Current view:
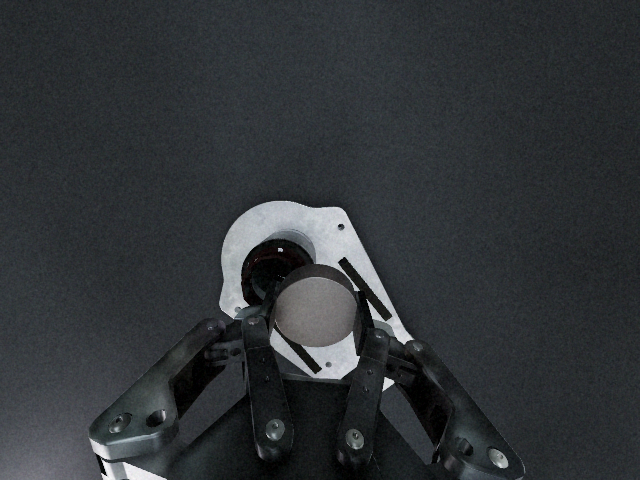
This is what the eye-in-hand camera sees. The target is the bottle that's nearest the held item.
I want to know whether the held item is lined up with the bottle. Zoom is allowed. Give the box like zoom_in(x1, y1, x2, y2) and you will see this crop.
zoom_in(230, 180, 460, 410)
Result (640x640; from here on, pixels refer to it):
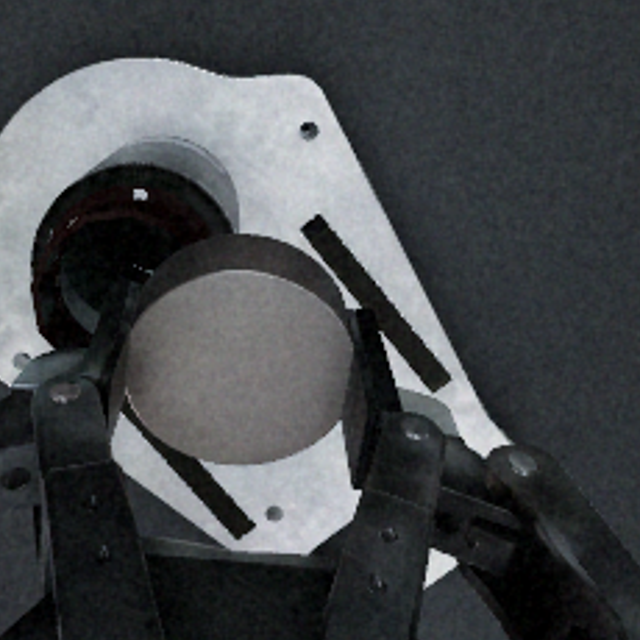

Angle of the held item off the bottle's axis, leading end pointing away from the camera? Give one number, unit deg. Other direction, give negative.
-13

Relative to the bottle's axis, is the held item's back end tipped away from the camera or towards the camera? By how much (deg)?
away, 13 deg
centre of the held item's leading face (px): (241, 329)
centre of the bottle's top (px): (121, 297)
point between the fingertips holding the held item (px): (242, 324)
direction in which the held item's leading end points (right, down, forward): [0.00, -0.36, 0.93]
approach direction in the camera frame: [-0.02, -0.15, 0.99]
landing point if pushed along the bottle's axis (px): (240, 316)
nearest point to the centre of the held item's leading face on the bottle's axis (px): (115, 310)
